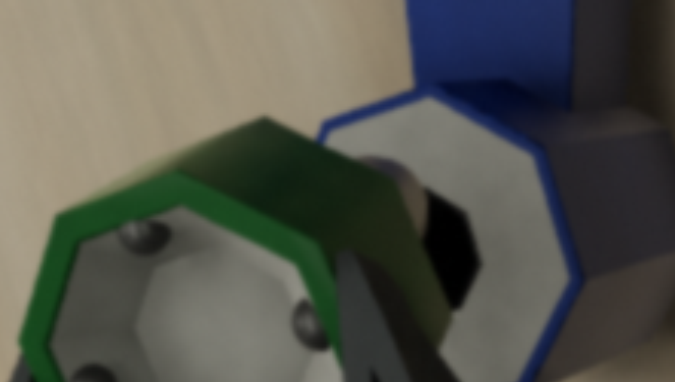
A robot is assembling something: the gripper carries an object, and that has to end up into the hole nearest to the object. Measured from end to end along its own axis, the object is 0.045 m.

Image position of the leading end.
[383, 202]
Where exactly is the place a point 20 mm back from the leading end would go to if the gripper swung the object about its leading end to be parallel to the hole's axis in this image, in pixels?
[279, 220]
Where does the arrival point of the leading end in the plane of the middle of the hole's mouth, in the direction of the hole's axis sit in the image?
[456, 189]
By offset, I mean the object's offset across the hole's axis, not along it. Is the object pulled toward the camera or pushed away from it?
pulled
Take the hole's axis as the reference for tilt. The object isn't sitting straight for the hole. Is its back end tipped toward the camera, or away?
Toward
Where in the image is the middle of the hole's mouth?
[419, 254]
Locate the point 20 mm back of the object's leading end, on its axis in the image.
[309, 264]
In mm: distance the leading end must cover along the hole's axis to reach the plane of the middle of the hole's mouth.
16.8 mm
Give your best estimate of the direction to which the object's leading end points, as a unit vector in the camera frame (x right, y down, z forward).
[0.46, -0.24, 0.85]
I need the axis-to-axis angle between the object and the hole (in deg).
14
